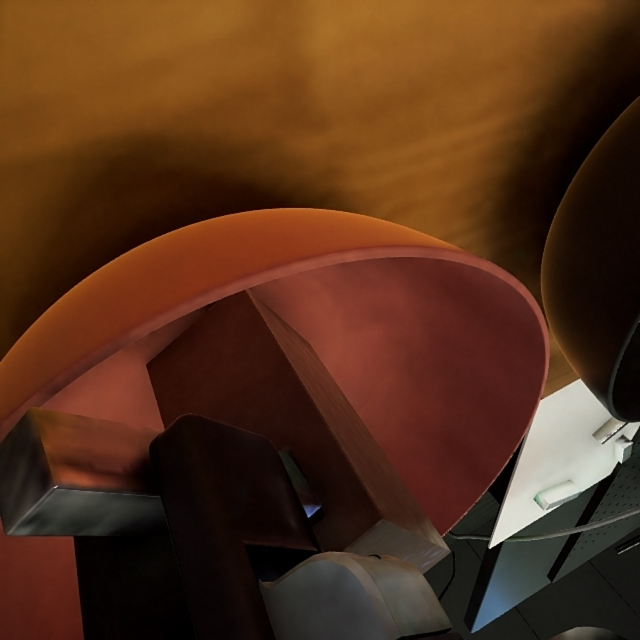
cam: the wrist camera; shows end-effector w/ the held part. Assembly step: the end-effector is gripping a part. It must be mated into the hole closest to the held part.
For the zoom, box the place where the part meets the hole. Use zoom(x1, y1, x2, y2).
zoom(80, 260, 460, 640)
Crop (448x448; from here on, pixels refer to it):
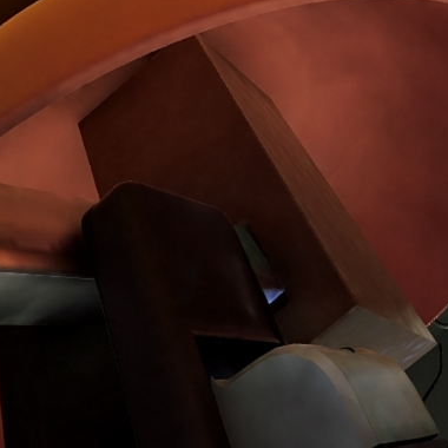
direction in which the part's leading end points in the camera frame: [0.50, 0.33, 0.80]
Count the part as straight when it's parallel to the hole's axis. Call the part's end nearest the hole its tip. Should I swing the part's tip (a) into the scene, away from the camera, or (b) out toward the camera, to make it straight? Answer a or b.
b
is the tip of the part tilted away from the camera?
yes
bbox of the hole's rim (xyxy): [189, 216, 289, 354]
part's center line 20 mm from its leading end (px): (175, 268)
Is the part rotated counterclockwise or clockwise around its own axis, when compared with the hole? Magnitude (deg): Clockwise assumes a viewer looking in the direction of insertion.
4° counterclockwise
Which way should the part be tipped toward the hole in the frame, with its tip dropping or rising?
dropping
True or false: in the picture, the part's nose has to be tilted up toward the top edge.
False
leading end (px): (248, 274)
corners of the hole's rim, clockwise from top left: (189, 263), (245, 216), (289, 301), (225, 354)
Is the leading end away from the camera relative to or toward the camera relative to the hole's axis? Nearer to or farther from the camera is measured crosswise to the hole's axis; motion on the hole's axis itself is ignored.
toward
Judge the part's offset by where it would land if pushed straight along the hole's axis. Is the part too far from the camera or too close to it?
Too close to the camera, by 5 mm.
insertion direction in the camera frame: [0.49, 0.49, 0.72]
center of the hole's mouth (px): (236, 281)
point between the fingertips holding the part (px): (116, 252)
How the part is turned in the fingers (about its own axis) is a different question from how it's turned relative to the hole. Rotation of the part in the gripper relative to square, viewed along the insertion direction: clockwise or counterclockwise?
Counterclockwise
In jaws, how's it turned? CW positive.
-6°
